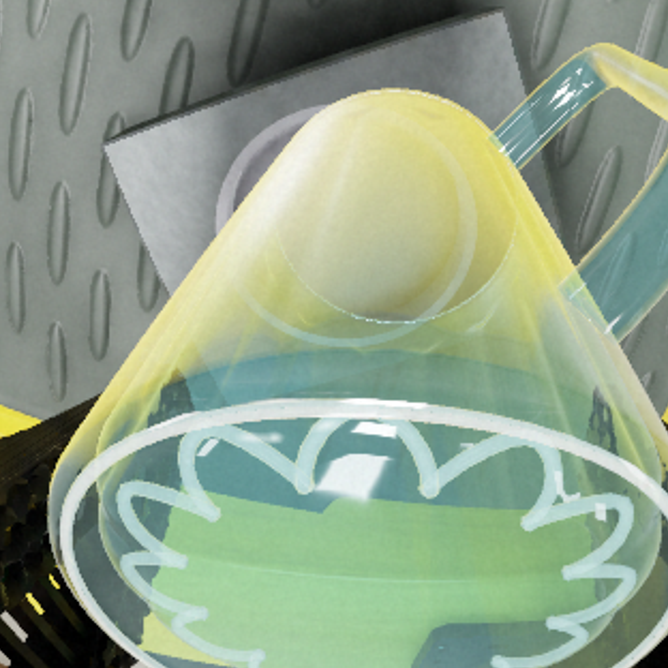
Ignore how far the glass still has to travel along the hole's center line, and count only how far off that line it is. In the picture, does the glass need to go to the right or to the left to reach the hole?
It needs to go to the left.

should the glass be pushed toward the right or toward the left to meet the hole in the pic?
toward the left

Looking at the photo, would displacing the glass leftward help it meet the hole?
Yes

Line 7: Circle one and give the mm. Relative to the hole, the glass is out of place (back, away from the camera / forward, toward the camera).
Forward, toward the camera, 8 mm

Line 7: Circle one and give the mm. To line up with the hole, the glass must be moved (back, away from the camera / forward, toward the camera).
Back, away from the camera, 8 mm

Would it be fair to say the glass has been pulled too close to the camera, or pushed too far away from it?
pulled

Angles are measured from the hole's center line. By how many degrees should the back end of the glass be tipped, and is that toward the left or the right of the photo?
6°, toward the right.
